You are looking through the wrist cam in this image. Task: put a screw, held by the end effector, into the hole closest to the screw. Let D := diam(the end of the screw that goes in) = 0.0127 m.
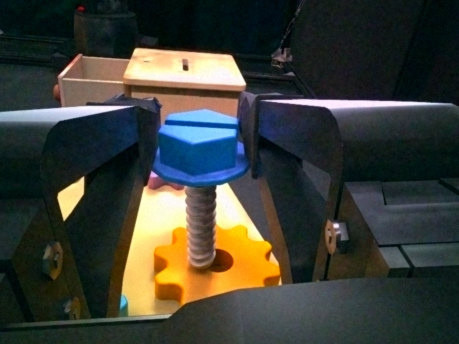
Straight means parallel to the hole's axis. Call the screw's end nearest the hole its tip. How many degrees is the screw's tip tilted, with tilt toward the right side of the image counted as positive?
4.1°
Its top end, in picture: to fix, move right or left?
right
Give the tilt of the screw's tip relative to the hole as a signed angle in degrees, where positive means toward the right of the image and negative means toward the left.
+4.1°
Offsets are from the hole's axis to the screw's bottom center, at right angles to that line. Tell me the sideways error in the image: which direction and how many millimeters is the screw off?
Left, 6 mm
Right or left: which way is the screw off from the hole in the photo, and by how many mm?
Left, 6 mm
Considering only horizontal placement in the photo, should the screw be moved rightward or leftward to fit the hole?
It should be moved rightward.
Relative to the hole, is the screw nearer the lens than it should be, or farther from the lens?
Nearer
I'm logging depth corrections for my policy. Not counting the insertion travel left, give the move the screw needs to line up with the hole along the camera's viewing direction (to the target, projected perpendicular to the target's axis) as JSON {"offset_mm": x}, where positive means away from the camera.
{"offset_mm": 4}
